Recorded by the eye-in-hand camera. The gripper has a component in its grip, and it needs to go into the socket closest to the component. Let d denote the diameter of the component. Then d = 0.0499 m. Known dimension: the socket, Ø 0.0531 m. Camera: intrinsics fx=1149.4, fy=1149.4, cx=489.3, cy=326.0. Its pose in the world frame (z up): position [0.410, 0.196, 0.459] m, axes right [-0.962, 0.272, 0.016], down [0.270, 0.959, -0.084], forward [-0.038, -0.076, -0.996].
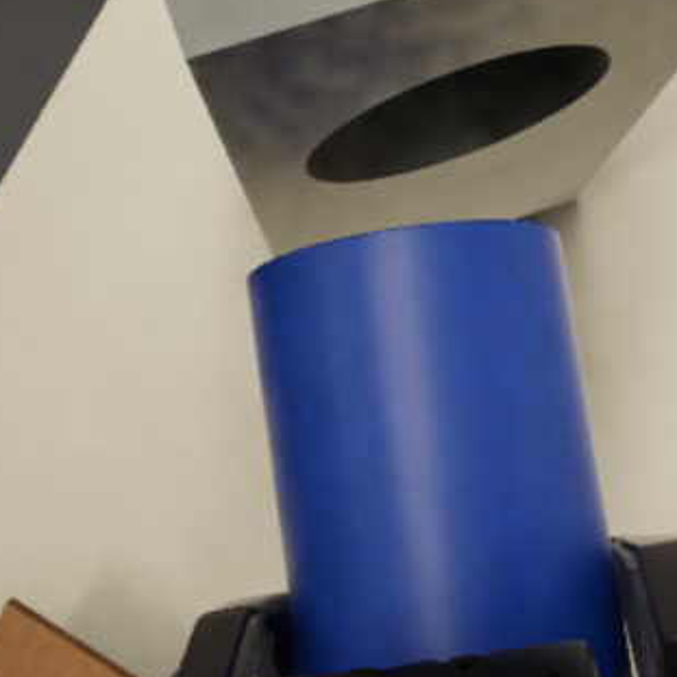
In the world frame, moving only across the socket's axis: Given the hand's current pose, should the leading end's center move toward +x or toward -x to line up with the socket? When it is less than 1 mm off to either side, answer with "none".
-x
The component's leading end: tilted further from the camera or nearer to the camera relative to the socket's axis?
Further
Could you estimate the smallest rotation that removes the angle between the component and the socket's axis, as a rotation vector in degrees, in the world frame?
[-2, 0, 11]
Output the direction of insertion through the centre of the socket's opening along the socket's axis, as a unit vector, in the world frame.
[0.07, -1.00, 0.00]
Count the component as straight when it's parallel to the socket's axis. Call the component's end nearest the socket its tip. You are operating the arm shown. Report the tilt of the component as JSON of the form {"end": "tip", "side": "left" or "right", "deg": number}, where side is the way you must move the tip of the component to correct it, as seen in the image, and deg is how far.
{"end": "tip", "side": "left", "deg": 11}
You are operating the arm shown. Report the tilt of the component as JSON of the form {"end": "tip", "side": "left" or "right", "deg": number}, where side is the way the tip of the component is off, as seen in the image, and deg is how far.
{"end": "tip", "side": "right", "deg": 11}
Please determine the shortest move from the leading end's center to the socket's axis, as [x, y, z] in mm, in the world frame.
[-16.3, -1.2, -3.9]
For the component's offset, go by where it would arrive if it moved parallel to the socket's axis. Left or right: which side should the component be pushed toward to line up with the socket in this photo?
right
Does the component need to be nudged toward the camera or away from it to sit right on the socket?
Away from it
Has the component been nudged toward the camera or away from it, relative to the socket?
Toward it
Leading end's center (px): (404, 260)
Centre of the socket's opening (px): (459, 119)
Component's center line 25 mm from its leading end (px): (427, 415)
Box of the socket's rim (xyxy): [306, 44, 610, 182]
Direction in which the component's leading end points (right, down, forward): [-0.16, -0.98, 0.12]
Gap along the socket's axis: 19.6 mm
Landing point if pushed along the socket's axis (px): (363, 146)
